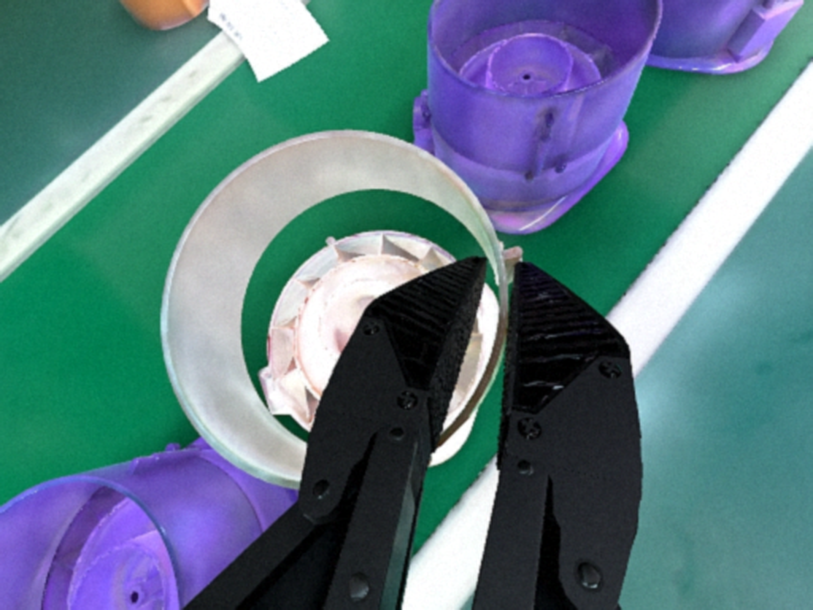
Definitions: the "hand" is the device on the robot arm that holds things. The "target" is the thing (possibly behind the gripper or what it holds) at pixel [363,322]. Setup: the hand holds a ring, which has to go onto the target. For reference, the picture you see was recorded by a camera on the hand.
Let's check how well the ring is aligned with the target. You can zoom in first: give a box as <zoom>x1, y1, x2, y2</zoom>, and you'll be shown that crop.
<zoom>140, 130, 550, 540</zoom>
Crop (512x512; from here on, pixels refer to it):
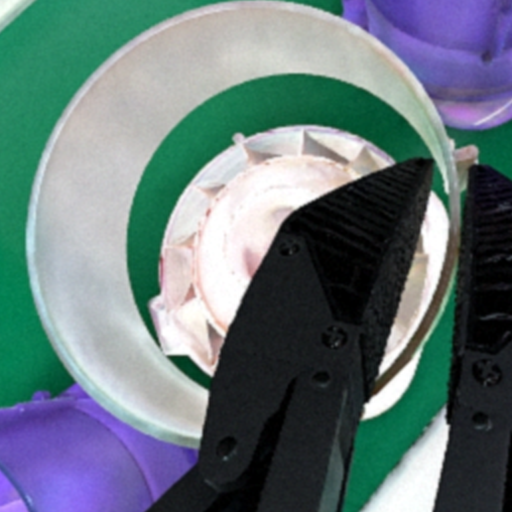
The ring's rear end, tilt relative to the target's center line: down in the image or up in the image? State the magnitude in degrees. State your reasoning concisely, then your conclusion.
Leading end at (279, 232)
30 mm back along its center line: (250, 218)
If it were straight, that would be at (253, 205)
The difference has a component of 13.1 px down in the image
At about 3.18 px/mm, that's 13.1 / 3.18 = 4.1 mm
Its rear end leans asin(4.1 / 30) = 8° that way, so its leading end points up in the image
So: down, 8 deg
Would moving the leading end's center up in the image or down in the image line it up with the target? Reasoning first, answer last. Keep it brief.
Leading end at (279, 232), target at (279, 240)
Gap along the axis ≈ 21.8 mm
Pushed straight on, it lands at (293, 246)
Its miss has a component of 6.5 px down in the image
Scale that way ≈ 2.36 px/mm
Offset = 6.5 / 2.36 = 2.8 mm
So: up
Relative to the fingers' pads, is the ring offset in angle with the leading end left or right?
left
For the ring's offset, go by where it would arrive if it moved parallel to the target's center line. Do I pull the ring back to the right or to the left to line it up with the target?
left
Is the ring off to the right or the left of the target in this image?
The right
